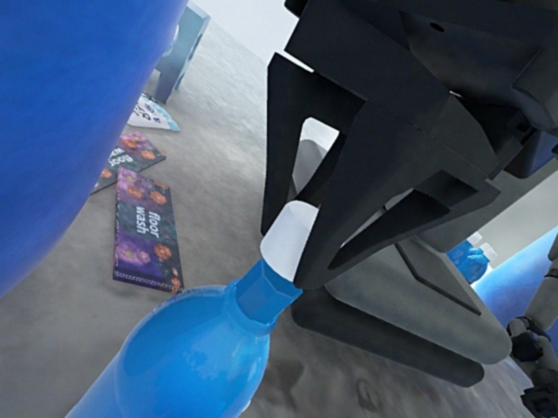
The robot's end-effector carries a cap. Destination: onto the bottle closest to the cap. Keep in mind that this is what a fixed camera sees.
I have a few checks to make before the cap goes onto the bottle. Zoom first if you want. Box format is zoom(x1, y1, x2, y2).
zoom(220, 220, 330, 330)
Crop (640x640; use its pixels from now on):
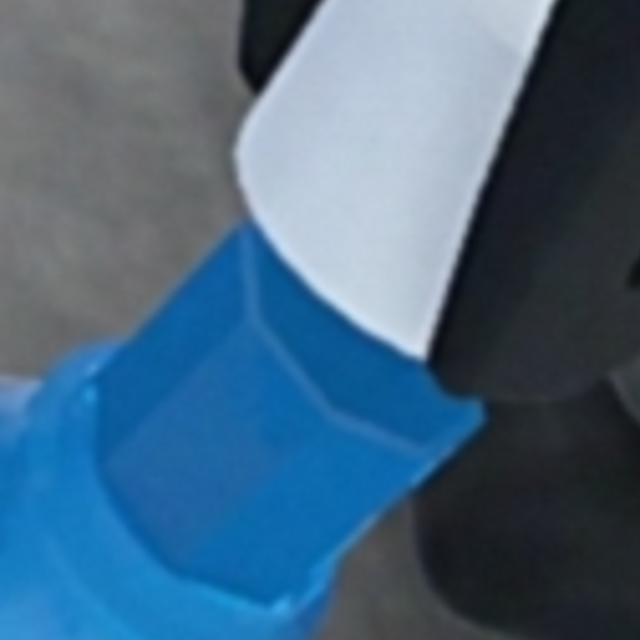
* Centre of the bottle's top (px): (362, 323)
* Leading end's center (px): (404, 230)
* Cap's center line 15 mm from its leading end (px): (504, 90)
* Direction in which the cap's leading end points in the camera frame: [-0.50, 0.78, 0.38]
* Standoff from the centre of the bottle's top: 6.9 mm
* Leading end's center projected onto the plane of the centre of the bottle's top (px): (352, 281)
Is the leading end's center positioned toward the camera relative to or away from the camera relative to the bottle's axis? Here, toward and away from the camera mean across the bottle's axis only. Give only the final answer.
Away
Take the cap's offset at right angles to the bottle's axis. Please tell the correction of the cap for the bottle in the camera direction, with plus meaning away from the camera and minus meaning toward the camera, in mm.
-3.1 mm
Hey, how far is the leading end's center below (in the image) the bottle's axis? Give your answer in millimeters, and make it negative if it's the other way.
-2.9
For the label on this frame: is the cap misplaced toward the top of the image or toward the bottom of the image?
Top
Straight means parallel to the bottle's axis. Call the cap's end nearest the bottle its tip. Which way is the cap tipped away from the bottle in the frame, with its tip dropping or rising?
dropping
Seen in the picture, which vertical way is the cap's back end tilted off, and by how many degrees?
Up, 8°
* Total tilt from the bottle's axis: 8°
